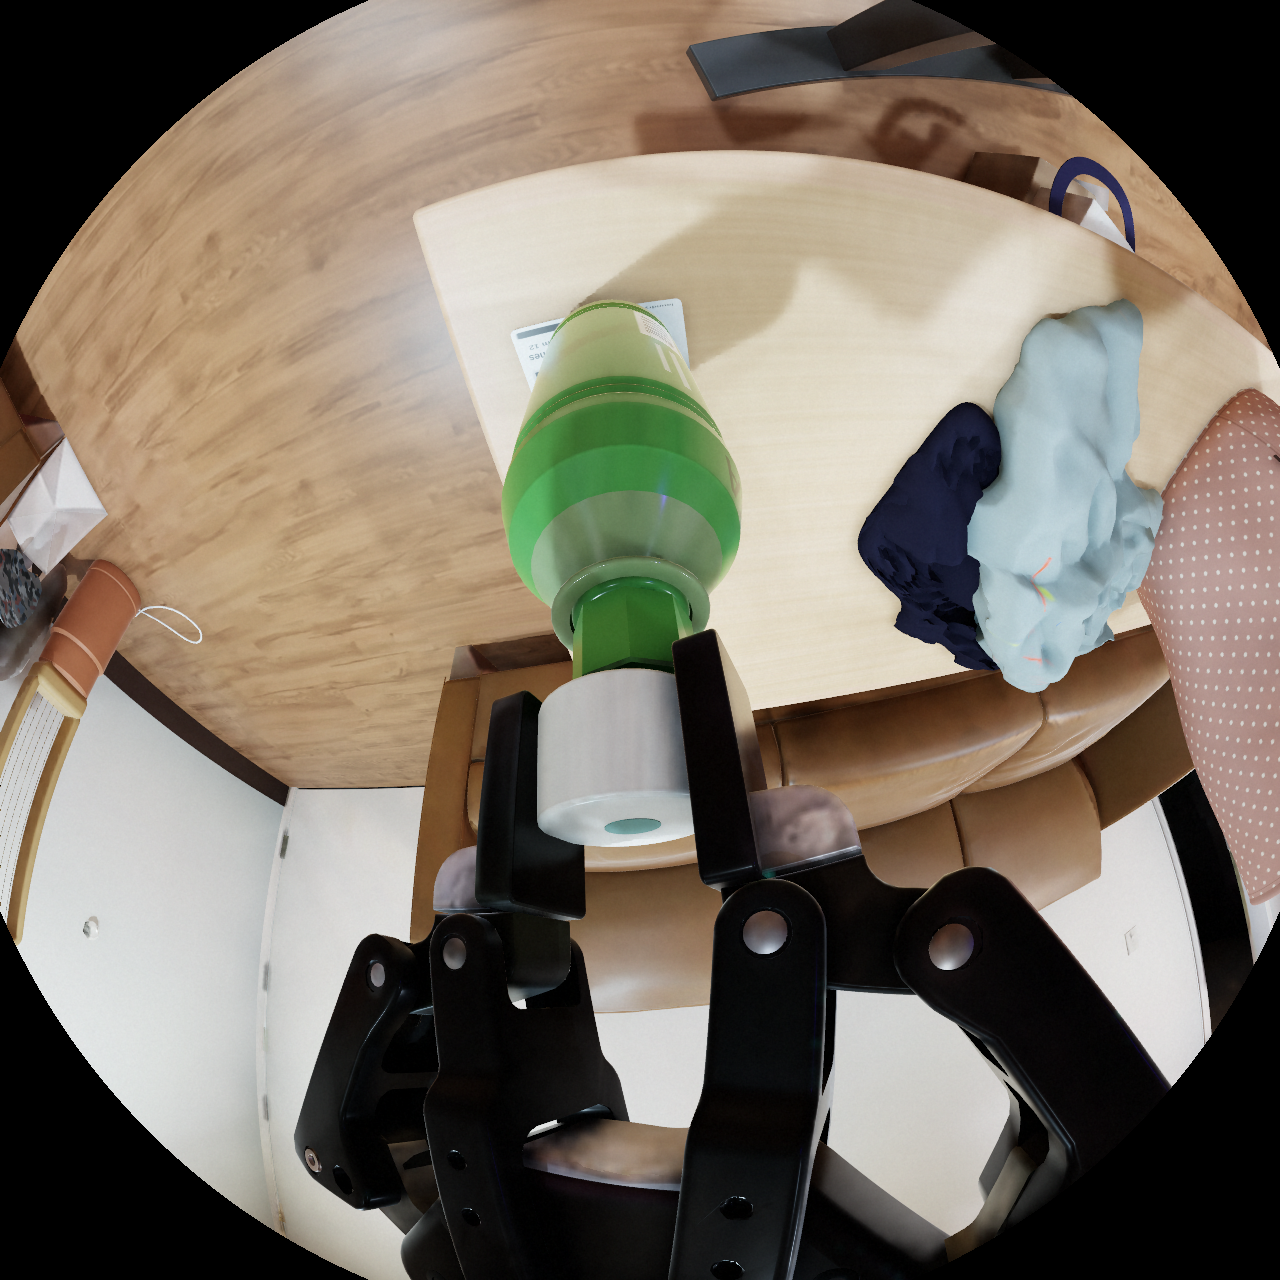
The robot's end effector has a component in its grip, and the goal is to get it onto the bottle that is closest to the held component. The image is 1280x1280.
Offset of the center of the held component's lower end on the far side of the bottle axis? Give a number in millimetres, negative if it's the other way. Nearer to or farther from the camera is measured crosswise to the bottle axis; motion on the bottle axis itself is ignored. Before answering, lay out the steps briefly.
Leading end at [623, 714], bottle at [637, 695]
Gap along the axis ≈ 5.0 mm
Pushed straight on, it lands at [622, 690]
Its miss has a component of 6.5 px toward the camera
Scale that way ≈ 2.93 px/mm
Offset = 6.5 / 2.93 = 2.2 mm
So: -2.2

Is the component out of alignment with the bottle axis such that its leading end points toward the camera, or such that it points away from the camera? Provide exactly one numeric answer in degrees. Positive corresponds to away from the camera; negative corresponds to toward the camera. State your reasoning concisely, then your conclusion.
Leading end at [623, 714]
20 mm back along its center line: [632, 822]
If it were straight, that would be at [630, 822]
The difference has a component of 1.1 px away from the camera
At about 1.87 px/mm, that's 1.1 / 1.87 = 0.6 mm
Its rear end leans asin(0.6 / 20) = 2° that way, so its leading end points toward the camera
So: -2

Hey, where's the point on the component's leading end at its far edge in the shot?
[627, 749]

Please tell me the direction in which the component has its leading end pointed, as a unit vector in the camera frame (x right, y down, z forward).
[-0.09, -0.79, 0.61]

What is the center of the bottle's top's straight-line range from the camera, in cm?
9.0 cm

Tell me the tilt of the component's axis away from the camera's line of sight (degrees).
61°

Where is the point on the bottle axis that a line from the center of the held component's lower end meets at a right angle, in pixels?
[639, 719]

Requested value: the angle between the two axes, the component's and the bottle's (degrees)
2°
